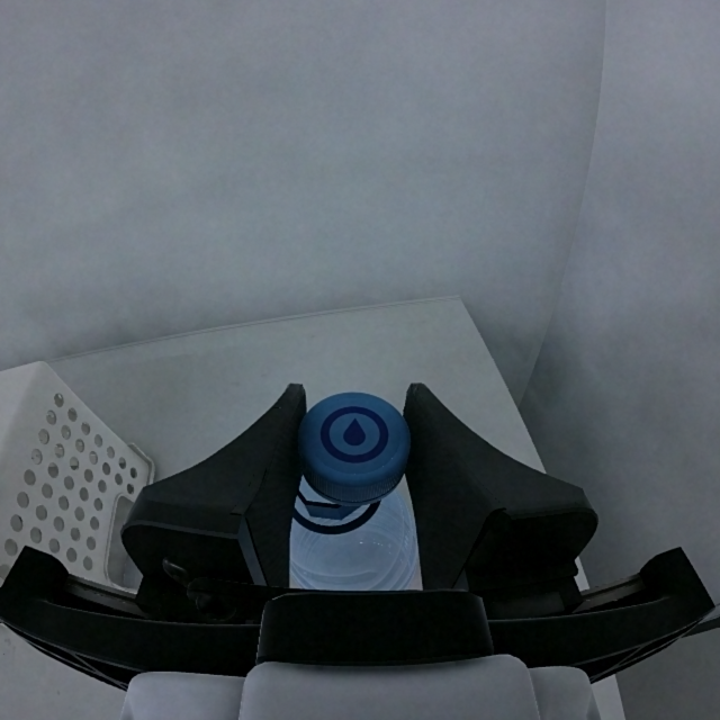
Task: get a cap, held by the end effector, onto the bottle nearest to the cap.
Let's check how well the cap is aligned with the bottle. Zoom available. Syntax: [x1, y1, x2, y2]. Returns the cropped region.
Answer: [230, 360, 430, 560]
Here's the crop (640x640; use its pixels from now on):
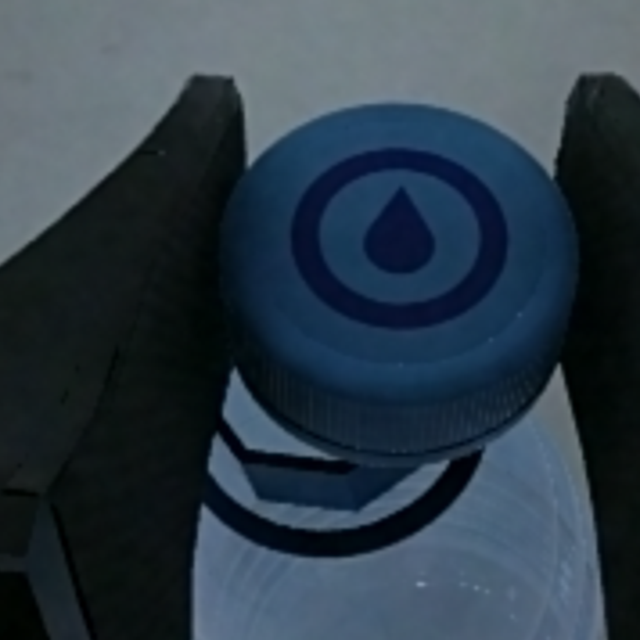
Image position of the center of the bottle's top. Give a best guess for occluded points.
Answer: (313, 353)
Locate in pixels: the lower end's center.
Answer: (394, 313)
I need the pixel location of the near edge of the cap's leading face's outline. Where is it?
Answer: (433, 465)
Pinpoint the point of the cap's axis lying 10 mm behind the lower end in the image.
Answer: (398, 255)
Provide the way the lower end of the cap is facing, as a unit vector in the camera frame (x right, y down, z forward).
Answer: [-0.04, 0.70, 0.71]
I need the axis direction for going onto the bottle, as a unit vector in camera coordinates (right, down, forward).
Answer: [0.07, 0.70, 0.71]
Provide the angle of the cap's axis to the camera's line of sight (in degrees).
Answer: 30°
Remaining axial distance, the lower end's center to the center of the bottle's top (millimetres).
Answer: 3.3 mm
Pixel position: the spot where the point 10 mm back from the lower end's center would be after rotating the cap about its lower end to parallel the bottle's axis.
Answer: (385, 255)
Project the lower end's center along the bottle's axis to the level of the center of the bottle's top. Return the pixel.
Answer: (397, 330)
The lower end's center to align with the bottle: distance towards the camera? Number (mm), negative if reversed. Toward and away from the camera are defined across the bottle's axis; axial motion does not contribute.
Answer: +0.5
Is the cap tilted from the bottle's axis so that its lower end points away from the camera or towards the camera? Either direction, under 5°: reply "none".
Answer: none
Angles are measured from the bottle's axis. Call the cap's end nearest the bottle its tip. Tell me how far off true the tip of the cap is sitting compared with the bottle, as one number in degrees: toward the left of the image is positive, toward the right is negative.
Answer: 6°
